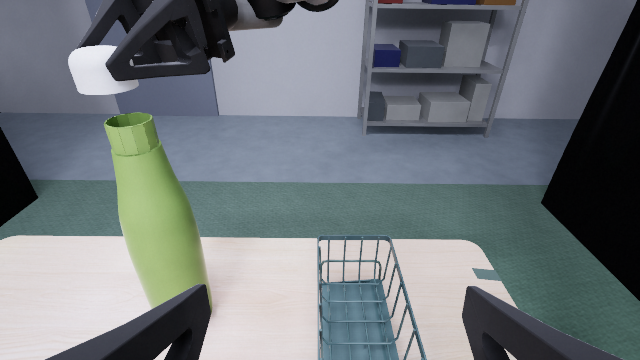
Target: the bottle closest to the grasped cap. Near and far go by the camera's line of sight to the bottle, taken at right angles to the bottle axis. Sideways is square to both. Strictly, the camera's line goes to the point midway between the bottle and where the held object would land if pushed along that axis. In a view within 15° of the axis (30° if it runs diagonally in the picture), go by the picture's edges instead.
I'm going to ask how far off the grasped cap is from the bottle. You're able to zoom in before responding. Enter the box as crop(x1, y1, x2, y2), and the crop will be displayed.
crop(60, 10, 180, 130)
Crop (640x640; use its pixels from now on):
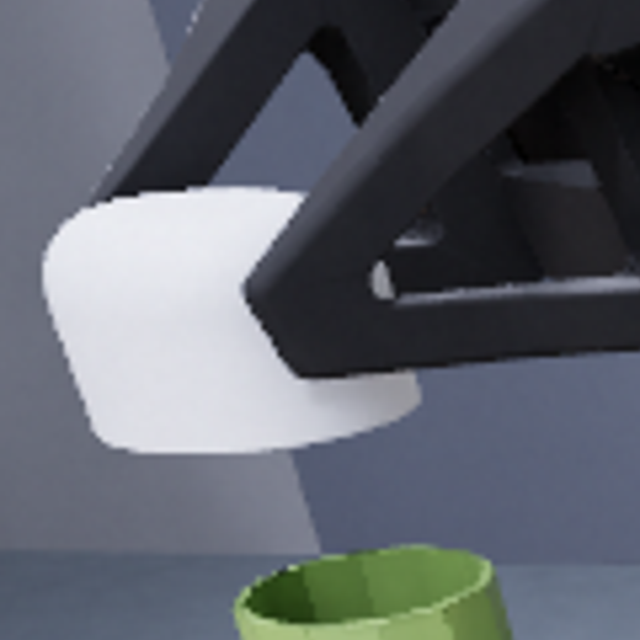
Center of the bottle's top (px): [366, 585]
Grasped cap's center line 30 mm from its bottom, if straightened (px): [198, 205]
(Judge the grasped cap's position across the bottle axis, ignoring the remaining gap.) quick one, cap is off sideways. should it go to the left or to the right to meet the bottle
to the right
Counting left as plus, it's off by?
6.6 mm
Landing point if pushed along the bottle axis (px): [317, 581]
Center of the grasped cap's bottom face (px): [264, 413]
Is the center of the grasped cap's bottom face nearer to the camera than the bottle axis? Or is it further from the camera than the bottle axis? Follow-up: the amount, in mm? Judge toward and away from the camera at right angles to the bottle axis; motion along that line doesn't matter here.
Hard to tell from this view: probably between 1.0 mm further and 13.0 mm further. A closer look or another angle would help.
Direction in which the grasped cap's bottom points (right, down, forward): [-0.01, 0.86, 0.51]
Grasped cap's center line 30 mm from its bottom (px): [197, 205]
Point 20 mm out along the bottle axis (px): [329, 462]
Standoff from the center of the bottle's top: 27.1 mm
